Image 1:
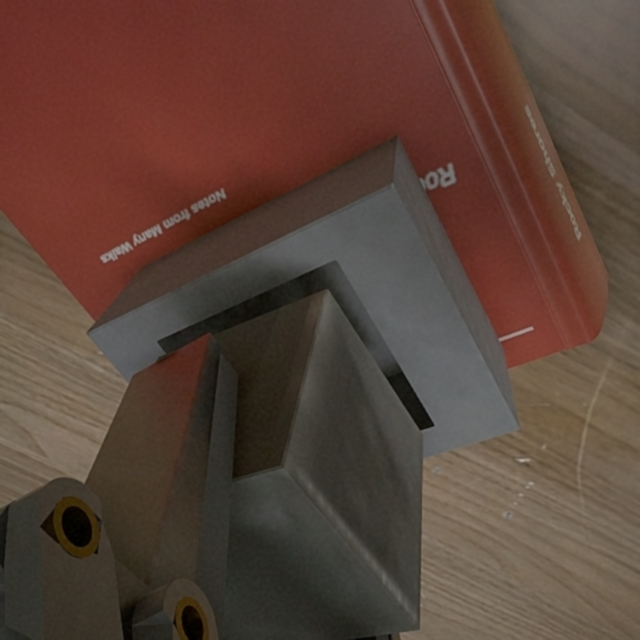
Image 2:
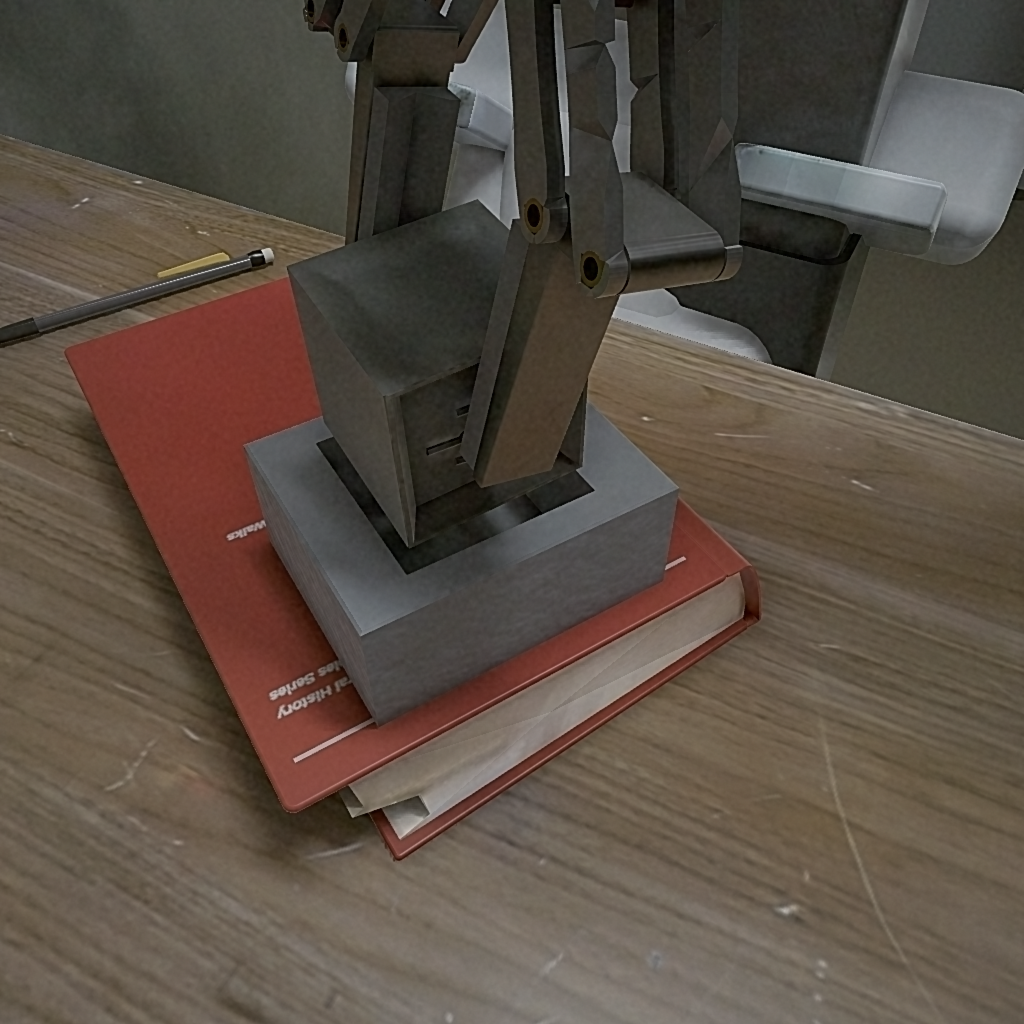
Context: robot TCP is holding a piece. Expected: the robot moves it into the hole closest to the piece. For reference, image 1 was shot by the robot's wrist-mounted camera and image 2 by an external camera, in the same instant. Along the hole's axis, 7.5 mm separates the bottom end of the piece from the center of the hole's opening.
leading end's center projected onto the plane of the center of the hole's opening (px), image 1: (296, 380)
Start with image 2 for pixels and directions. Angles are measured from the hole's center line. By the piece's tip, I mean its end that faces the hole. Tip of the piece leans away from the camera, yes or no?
Yes
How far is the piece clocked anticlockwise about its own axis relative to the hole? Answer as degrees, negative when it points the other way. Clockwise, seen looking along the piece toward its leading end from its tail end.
0
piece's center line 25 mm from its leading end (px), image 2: (444, 378)
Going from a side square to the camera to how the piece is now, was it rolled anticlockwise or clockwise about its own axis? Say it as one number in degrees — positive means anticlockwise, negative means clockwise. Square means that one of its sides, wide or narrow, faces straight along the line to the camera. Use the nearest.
25
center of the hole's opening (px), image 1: (296, 383)
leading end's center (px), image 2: (450, 443)
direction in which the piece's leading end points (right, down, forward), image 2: [0.02, 0.63, 0.78]
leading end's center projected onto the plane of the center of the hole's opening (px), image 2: (451, 463)
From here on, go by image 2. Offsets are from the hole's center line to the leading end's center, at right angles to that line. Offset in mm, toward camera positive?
-1.3 mm
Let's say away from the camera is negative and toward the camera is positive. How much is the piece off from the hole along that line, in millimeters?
-1.3 mm
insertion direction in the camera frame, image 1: [0.14, -0.53, 0.84]
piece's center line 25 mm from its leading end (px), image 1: (273, 468)
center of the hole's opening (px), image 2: (451, 466)
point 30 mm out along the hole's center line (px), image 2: (445, 383)
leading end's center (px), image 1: (292, 396)
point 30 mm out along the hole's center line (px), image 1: (276, 458)
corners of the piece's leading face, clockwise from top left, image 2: (323, 421), (484, 355), (583, 467), (409, 549)
